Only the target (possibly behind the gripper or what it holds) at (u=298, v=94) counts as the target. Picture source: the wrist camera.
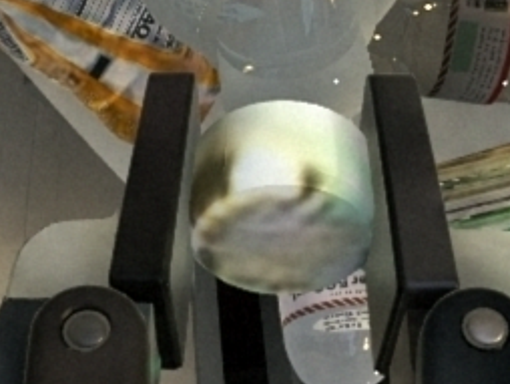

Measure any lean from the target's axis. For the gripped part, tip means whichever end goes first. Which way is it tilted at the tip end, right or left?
right
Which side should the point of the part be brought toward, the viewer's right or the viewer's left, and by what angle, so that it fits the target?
The viewer's left, 6°
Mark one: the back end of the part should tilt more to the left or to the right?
right
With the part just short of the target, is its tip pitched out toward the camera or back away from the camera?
Back away from the camera
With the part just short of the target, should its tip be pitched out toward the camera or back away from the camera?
Out toward the camera
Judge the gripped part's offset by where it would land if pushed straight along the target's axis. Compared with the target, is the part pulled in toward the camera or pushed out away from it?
Pushed out
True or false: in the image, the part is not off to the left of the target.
False
